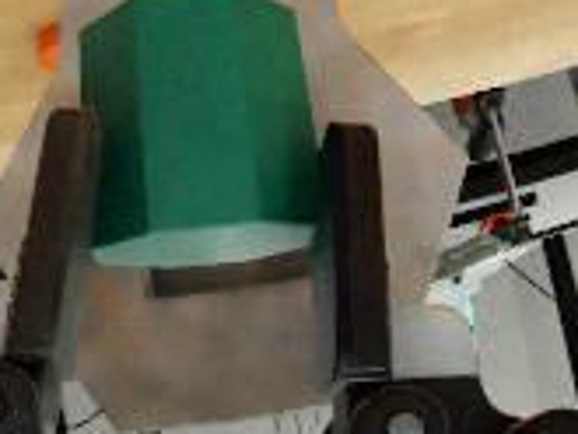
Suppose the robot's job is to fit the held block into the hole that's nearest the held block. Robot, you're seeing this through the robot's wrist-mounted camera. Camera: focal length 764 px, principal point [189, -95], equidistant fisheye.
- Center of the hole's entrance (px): [224, 200]
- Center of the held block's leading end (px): [201, 167]
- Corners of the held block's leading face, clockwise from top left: [147, 80], [238, 71], [261, 259], [161, 269]
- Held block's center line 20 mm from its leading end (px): [196, 136]
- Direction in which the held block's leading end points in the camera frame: [0.06, 0.57, 0.82]
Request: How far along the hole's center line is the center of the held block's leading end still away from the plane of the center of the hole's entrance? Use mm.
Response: Can't tell exactly when looking along the axis: roughly 15 to 34 mm. A side view would settle it.
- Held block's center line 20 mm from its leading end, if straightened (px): [196, 136]
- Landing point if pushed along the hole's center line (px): [207, 200]
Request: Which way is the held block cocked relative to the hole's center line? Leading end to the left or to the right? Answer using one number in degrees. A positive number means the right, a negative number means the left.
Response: 0
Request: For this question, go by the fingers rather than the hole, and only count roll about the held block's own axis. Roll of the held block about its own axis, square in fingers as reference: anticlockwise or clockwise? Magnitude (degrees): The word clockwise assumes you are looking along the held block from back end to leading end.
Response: 9° anticlockwise
